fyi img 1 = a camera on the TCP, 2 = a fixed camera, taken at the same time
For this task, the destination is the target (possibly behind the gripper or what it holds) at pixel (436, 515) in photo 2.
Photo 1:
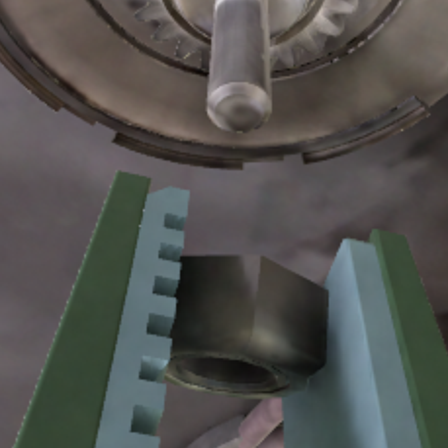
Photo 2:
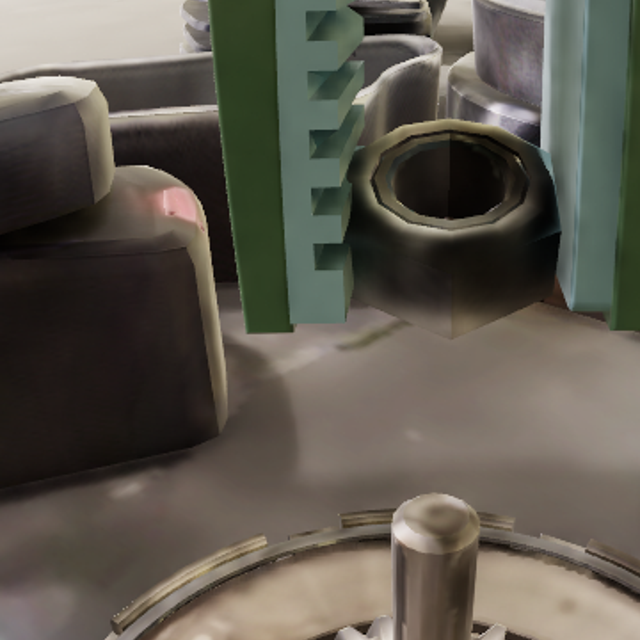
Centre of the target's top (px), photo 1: (239, 113)
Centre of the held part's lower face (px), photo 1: (237, 290)
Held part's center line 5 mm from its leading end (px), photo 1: (231, 339)
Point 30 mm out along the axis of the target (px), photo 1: (234, 297)
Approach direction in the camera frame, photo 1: [0.00, -0.55, 0.83]
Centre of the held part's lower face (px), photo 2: (449, 254)
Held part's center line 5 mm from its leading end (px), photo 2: (449, 209)
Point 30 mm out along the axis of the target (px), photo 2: (447, 247)
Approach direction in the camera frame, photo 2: [-0.06, 0.82, 0.56]
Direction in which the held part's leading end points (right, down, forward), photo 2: [-0.04, 0.61, 0.79]
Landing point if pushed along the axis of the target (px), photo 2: (438, 513)
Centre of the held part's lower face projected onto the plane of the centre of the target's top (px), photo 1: (240, 112)
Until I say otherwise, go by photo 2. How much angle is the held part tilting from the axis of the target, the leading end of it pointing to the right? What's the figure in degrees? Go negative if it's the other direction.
1
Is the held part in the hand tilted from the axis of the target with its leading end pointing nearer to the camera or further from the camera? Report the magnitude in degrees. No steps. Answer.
18° further
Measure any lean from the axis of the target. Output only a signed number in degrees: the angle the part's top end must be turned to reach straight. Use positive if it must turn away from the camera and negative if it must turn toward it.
18
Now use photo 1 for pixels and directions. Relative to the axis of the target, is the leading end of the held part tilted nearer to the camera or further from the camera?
Nearer
